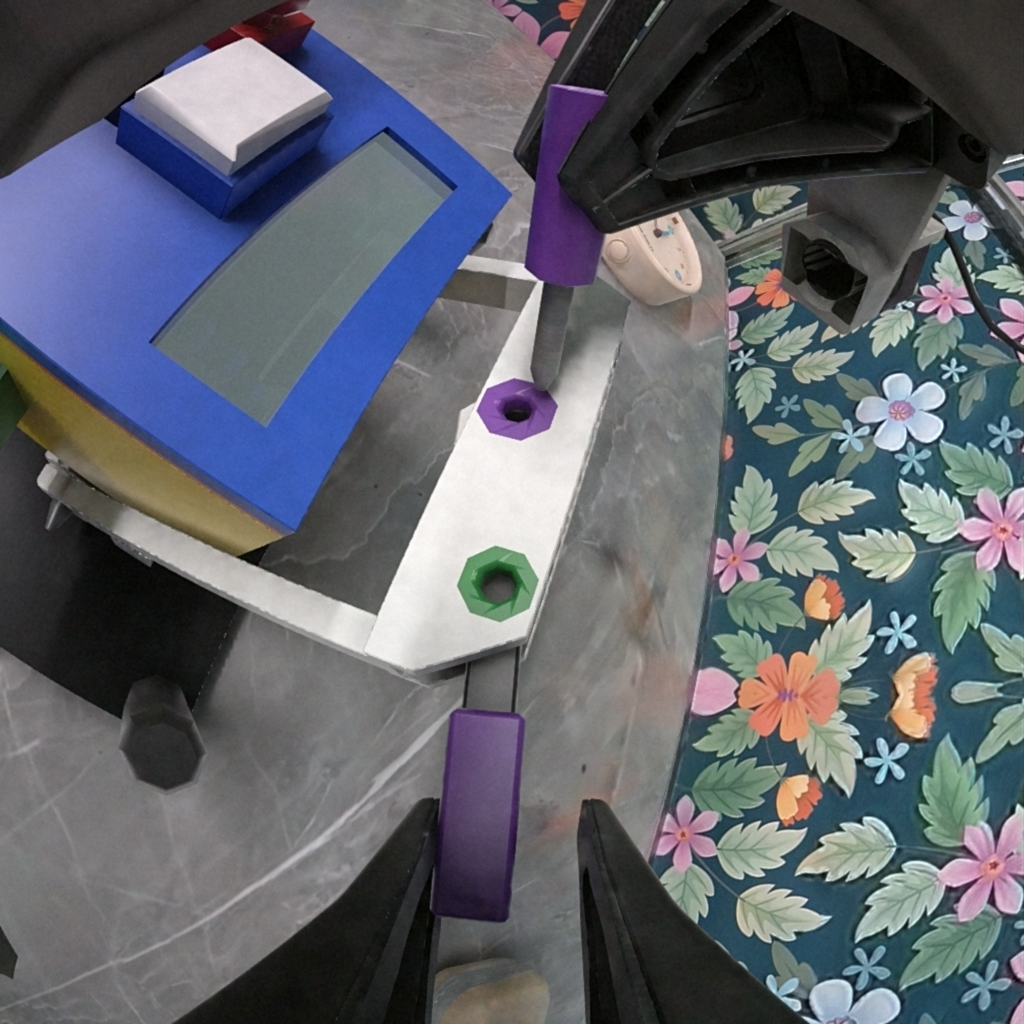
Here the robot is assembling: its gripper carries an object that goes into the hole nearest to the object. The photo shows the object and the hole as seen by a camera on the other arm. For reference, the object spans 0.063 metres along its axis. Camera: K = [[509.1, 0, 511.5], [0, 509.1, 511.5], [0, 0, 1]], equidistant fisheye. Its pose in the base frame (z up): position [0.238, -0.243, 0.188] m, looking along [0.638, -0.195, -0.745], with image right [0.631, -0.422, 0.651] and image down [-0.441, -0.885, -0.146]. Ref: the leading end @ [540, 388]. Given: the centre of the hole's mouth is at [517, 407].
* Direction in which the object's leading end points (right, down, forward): [-0.10, 0.62, 0.77]
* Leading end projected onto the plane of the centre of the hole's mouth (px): [540, 400]
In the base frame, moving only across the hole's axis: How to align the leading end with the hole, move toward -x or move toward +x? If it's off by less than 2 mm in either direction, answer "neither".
-x
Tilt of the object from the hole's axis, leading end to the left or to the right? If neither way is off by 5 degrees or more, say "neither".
Left
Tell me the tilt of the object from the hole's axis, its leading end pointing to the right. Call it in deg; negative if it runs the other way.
-6
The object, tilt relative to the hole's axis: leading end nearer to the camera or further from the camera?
Nearer
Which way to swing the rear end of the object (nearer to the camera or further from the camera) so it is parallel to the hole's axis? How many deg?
11 degrees nearer
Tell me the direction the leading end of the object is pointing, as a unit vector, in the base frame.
[0.15, -0.66, -0.73]
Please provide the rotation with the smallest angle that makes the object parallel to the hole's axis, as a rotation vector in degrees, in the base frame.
[2, -9, 9]
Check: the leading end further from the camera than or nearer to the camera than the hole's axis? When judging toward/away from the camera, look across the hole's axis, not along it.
Further
